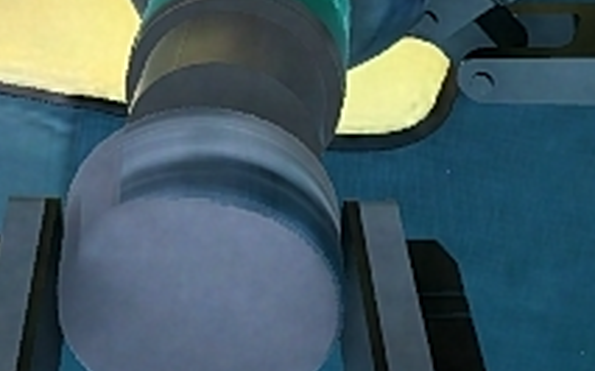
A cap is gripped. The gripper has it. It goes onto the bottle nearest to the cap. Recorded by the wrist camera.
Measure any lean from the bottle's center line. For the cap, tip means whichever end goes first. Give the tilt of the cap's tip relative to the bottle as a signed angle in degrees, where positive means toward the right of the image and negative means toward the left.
-8°
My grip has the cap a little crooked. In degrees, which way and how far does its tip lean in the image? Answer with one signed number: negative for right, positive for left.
8°
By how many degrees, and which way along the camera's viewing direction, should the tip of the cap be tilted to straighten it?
3° away from the camera
